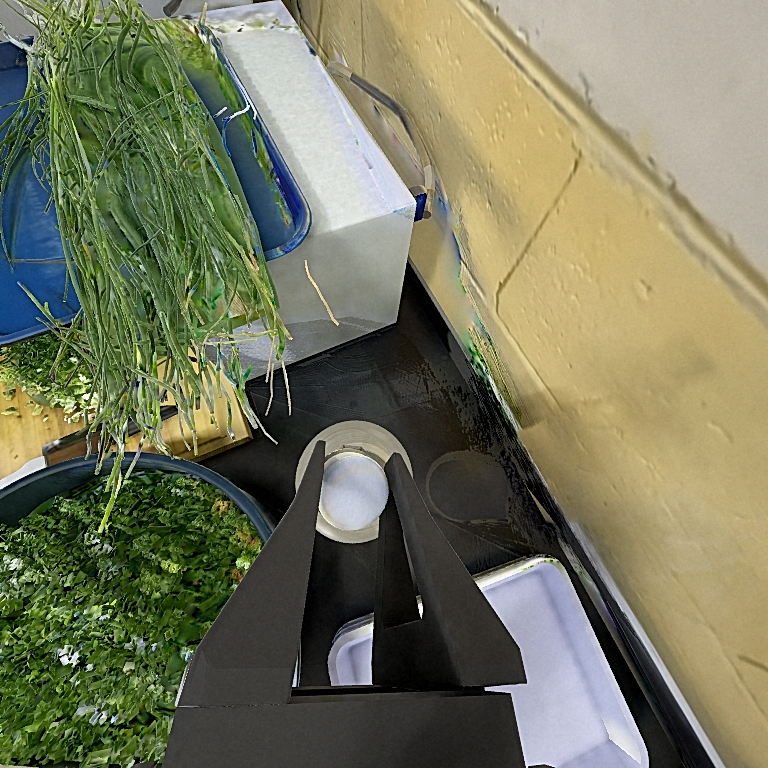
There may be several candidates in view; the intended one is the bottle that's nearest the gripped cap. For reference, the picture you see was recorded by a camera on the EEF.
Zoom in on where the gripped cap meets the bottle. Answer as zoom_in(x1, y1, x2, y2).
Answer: zoom_in(270, 420, 410, 560)
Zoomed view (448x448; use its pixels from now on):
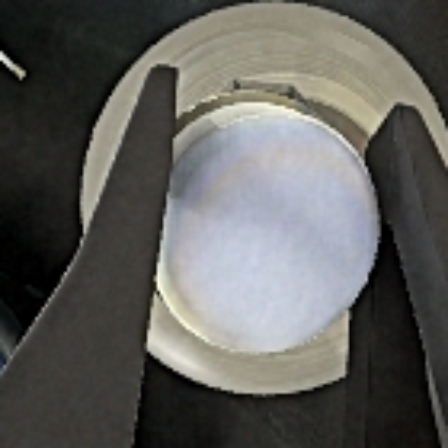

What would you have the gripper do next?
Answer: Tilt the gripped cap's back end 12.6 degrees to the left and 11.2 degrees toward the top of the picture, pivoting on its bottom. Shift the gripped cap 9 mm toward the top of the picture. Then guide it straight on.

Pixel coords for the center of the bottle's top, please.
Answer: [254, 155]

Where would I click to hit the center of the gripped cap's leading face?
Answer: [246, 207]

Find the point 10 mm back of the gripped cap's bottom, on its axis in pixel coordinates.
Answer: [258, 220]

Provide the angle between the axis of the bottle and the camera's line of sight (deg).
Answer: 5.4

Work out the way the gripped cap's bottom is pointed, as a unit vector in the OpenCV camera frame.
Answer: [-0.27, 0.14, 0.95]

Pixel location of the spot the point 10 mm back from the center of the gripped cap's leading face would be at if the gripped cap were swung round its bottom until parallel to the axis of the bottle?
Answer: [242, 204]

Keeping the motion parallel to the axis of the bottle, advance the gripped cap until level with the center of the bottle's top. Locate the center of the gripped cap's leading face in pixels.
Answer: [253, 211]
